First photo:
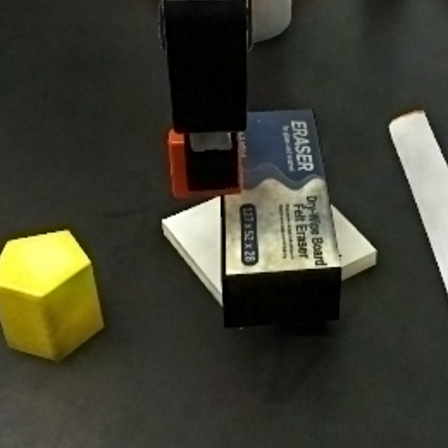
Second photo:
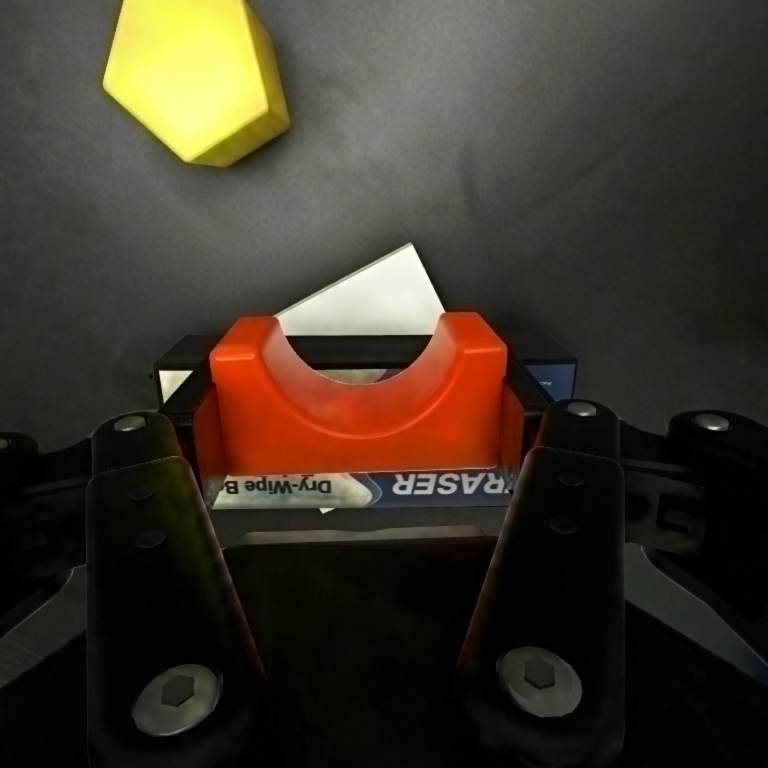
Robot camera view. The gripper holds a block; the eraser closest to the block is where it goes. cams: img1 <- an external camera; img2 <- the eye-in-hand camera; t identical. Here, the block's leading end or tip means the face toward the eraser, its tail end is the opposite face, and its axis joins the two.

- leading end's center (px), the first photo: [207, 157]
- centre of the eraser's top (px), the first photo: [273, 183]
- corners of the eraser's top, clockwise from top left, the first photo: [218, 113], [314, 108], [344, 272], [221, 281]
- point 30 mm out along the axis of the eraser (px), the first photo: [272, 131]
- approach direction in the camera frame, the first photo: [-0.02, 0.81, 0.59]
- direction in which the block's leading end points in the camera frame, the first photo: [-0.03, 0.82, 0.57]
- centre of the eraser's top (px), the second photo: [365, 440]
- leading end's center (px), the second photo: [361, 367]
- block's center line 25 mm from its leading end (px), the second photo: [361, 406]
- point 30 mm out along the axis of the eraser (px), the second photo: [364, 492]
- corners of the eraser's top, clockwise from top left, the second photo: [146, 363], [578, 361], [558, 507], [171, 512]
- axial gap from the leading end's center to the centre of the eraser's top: 1.8 cm
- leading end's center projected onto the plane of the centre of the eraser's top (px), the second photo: [361, 348]
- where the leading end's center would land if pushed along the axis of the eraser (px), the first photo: [210, 188]
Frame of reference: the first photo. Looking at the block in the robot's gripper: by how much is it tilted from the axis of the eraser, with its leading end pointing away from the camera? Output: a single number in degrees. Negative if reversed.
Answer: -1
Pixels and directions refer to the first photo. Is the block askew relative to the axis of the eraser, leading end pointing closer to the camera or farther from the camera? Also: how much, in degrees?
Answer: closer, 1 deg
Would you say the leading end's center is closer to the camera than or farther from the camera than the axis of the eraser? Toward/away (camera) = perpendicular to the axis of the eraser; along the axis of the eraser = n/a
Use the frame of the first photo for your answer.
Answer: closer
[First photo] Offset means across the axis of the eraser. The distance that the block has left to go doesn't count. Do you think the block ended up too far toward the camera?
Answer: Yes
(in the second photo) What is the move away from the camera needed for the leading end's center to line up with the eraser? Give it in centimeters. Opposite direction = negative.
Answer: +3.0
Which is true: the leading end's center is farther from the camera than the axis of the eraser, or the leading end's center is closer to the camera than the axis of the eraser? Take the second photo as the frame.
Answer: closer
